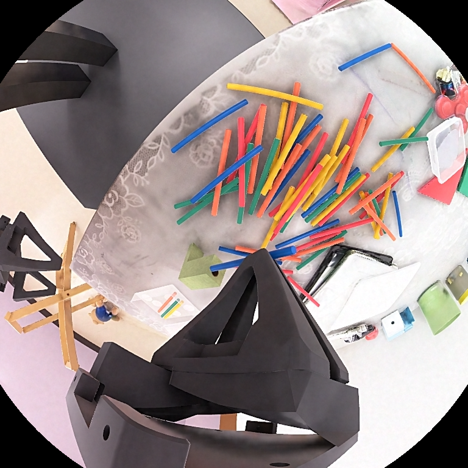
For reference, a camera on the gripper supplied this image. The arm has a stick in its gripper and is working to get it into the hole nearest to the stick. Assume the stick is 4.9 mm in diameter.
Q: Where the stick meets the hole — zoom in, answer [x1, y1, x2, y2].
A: [170, 210, 270, 310]
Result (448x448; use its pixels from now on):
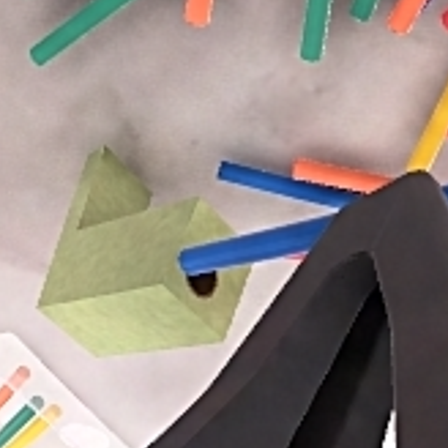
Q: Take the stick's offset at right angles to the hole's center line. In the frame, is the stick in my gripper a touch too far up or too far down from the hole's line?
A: up
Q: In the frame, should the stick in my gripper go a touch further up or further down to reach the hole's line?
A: down
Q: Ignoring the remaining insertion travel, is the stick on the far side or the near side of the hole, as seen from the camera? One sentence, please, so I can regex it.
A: It is on the near side.
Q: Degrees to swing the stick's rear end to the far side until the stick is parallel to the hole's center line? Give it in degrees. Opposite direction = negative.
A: 12
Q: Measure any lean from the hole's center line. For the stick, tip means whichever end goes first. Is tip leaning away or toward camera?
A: away
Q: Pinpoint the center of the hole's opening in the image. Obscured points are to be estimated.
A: [201, 275]
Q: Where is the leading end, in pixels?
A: [188, 261]
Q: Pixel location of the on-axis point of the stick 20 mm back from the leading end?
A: [259, 246]
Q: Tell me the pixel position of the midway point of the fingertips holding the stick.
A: [400, 210]
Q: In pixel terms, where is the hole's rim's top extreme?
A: [197, 255]
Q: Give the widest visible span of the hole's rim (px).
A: 40
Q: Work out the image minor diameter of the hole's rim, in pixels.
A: 28
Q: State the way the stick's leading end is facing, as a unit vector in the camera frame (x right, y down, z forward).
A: [-0.64, 0.26, 0.72]
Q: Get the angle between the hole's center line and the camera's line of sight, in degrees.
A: 47
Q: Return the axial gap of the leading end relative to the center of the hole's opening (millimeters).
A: 3.3
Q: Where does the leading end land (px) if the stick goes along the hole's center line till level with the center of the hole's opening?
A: [175, 264]
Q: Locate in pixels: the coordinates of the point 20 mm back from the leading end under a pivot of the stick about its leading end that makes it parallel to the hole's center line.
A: [276, 241]
